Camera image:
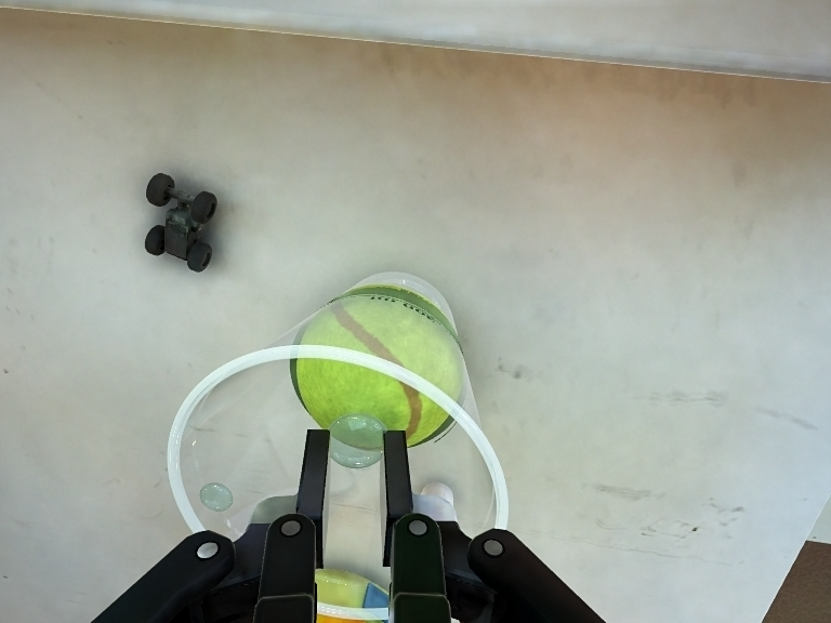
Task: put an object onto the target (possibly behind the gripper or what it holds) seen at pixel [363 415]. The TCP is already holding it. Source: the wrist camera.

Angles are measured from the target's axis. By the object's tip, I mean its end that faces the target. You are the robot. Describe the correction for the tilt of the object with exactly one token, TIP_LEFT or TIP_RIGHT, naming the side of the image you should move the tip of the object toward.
TIP_RIGHT

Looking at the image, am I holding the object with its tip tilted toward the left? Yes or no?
Yes

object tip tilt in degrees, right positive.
-12

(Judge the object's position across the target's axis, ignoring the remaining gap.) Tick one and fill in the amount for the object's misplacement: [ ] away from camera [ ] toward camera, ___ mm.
Away from camera, 2 mm

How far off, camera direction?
2 mm too far from the camera.

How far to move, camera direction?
2 mm toward the camera.
